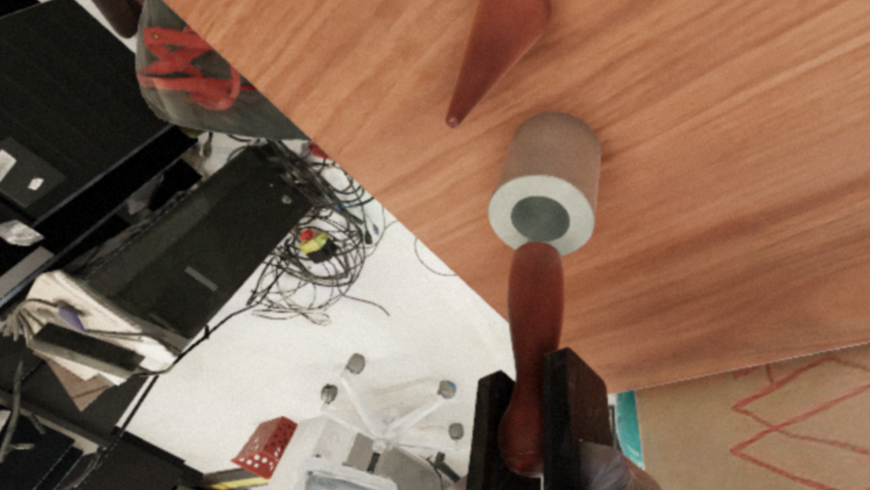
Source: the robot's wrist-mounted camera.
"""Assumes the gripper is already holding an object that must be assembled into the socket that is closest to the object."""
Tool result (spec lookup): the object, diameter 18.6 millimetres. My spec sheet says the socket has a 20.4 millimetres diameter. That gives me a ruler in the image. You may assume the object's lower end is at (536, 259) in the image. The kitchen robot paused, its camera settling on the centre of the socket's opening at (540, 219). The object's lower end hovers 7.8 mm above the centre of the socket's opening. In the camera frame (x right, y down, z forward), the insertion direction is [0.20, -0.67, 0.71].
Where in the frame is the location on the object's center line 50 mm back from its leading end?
(535, 388)

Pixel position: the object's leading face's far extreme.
(532, 277)

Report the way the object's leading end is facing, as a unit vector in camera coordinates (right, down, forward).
[0.06, -0.66, 0.75]

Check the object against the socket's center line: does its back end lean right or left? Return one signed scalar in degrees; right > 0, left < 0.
8

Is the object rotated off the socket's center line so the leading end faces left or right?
left

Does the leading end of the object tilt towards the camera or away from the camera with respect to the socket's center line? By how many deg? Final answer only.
away, 3 degrees

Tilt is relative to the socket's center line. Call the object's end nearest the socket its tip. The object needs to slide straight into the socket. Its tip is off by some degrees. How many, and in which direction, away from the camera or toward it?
3 degrees, away from the camera.

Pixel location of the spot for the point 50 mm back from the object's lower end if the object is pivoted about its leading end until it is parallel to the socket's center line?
(509, 389)

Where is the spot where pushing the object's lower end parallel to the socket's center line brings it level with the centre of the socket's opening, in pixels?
(539, 244)

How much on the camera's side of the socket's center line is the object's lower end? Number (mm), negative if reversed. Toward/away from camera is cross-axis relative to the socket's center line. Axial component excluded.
-11.5

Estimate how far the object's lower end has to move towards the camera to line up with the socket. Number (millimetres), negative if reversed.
11.5

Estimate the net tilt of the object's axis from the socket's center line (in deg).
8 degrees
